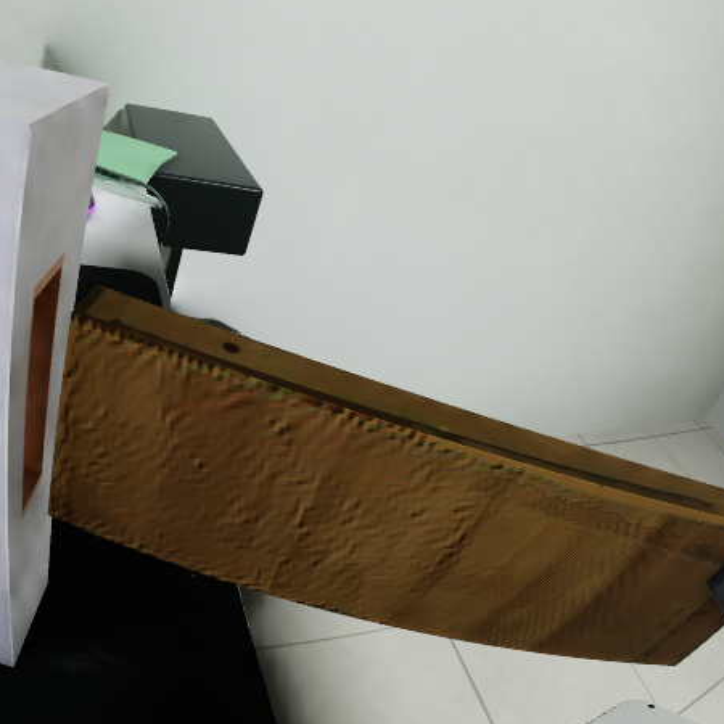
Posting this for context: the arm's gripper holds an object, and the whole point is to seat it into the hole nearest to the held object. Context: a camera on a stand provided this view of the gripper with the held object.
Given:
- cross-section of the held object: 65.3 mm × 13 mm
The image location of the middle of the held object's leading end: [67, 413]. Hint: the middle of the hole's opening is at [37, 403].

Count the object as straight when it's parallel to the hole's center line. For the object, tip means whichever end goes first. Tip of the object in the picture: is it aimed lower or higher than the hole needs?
higher

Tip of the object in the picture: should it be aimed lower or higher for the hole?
lower

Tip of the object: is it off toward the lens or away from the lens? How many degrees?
Away from the lens, 3°

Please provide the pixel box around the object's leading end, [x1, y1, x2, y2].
[46, 283, 96, 515]

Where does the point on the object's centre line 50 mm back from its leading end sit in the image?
[270, 487]

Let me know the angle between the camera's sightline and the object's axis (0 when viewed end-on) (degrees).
76 degrees

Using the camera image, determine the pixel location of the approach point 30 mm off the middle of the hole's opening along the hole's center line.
[158, 441]

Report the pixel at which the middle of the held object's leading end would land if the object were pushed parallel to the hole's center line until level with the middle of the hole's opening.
[37, 403]

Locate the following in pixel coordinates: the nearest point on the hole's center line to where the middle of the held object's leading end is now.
[67, 412]

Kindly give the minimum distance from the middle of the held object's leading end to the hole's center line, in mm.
0.1 mm
